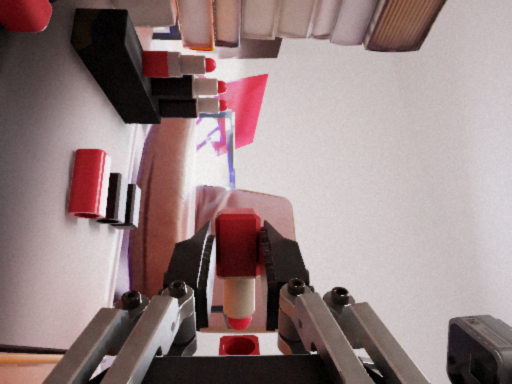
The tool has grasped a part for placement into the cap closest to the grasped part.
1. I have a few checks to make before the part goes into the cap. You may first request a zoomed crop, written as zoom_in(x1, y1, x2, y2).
zoom_in(170, 224, 330, 384)
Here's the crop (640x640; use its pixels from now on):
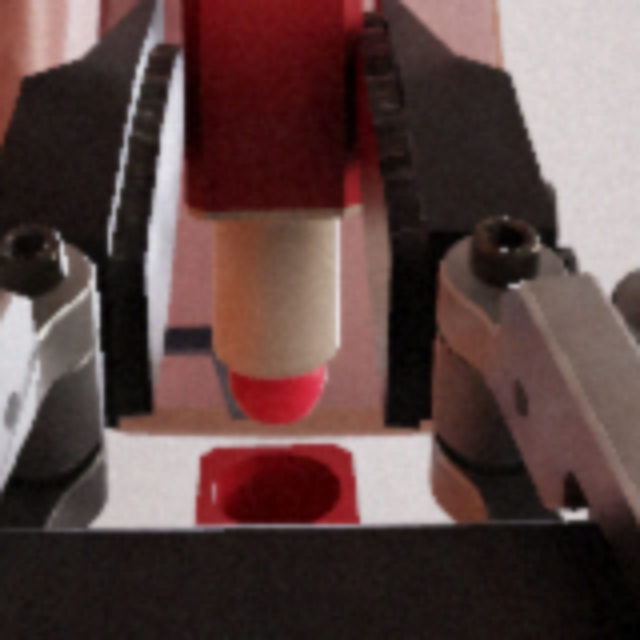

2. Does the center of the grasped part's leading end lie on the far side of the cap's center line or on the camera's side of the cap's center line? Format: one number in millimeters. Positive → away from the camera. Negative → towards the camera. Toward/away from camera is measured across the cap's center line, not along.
-4.4

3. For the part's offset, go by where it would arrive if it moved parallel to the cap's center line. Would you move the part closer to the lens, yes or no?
No

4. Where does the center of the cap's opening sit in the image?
[277, 489]

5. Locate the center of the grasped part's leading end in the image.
[277, 417]

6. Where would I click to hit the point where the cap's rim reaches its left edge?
[211, 491]

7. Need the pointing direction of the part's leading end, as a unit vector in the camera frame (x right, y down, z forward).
[0.00, 0.99, 0.13]
